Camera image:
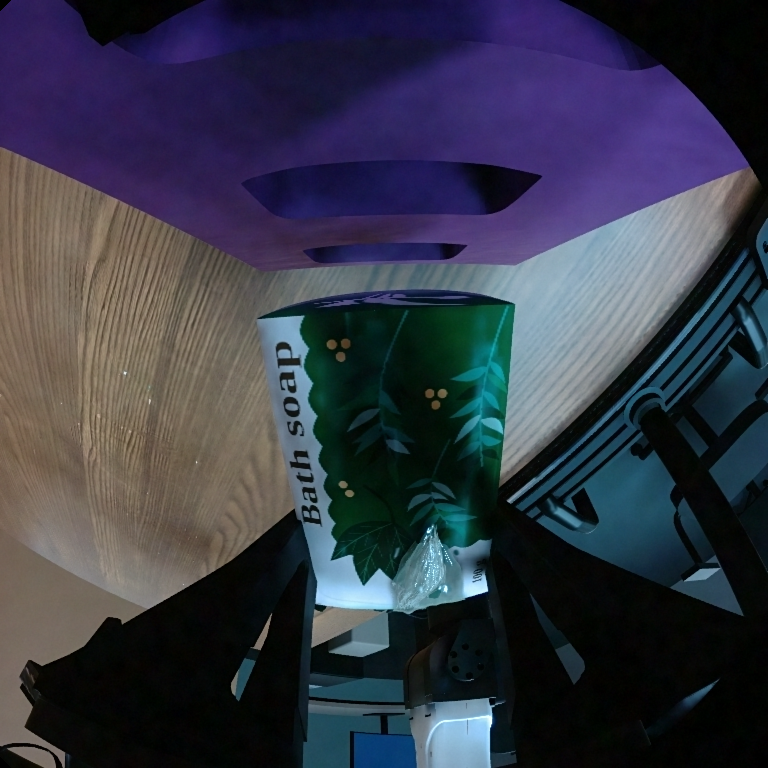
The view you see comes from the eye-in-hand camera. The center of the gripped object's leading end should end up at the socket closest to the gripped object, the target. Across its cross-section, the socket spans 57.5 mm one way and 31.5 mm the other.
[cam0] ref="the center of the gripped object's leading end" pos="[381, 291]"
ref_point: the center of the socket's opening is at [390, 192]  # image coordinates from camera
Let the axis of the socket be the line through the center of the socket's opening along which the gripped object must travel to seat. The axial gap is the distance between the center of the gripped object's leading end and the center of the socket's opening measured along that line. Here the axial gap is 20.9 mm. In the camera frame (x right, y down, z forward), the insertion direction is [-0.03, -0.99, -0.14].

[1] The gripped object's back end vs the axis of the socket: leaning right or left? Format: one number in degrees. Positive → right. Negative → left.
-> 2
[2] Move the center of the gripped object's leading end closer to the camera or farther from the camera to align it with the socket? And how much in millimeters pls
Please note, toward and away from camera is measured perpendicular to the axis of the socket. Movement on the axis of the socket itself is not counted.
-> 6 mm closer
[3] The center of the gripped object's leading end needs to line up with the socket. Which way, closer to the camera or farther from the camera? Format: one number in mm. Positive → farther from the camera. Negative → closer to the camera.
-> -6
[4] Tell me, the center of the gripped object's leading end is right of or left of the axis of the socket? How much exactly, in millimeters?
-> 3 mm left
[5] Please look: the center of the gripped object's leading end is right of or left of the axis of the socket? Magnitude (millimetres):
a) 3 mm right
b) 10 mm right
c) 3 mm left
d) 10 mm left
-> c
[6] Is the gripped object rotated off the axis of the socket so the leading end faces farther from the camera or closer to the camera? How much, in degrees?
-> 10° closer
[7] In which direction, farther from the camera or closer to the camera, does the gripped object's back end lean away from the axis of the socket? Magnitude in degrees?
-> 10° farther
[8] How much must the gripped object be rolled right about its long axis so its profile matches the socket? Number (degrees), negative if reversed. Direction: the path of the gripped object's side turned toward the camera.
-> 1
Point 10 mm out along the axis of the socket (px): [392, 236]
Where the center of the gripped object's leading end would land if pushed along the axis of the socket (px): [378, 202]
